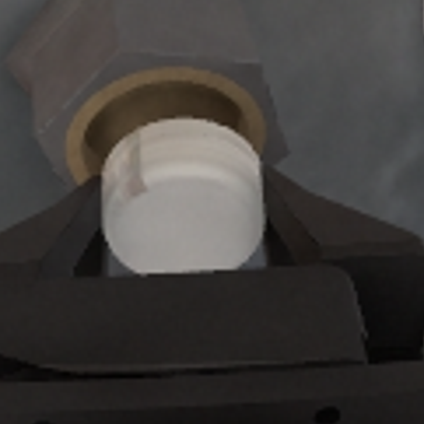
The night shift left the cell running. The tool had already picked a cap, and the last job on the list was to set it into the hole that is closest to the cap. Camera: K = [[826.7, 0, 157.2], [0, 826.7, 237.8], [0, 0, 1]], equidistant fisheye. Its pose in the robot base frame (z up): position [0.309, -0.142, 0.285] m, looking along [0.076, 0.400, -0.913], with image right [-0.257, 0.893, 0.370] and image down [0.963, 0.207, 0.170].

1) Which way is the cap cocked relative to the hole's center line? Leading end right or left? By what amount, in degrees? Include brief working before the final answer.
Leading end at (182, 178)
20 mm back along its center line: (184, 232)
If it were straight, that would be at (193, 236)
The difference has a component of 8.1 px left
At about 4.06 px/mm, that's 8.1 / 4.06 = 2.0 mm
Its back end leans asin(2.0 / 20) = 6° that way, so its leading end points right
Answer: Right, 6 degrees
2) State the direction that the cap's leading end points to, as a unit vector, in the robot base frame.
[-0.63, 0.13, -0.76]
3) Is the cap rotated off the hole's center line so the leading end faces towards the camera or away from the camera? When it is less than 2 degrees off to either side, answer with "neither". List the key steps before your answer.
If it were straight, the cap would be seen about 46° from end-on
It's seen about 41° from end-on
Its back end leans 46 - 41 = 5° towards the camera, so its leading end points away from the camera
Answer: Away
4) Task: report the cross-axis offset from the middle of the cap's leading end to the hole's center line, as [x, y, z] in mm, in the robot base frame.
[-0.2, -3.4, 0.2]
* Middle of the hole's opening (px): (166, 146)
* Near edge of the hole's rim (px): (154, 82)
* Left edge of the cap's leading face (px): (104, 187)
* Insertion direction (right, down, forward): [-0.11, -0.76, 0.64]
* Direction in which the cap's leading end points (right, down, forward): [0.00, -0.71, 0.70]
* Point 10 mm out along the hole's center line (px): (170, 172)
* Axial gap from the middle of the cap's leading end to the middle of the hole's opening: 10.8 mm
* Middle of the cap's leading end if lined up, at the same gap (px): (171, 175)
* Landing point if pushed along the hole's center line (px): (177, 150)
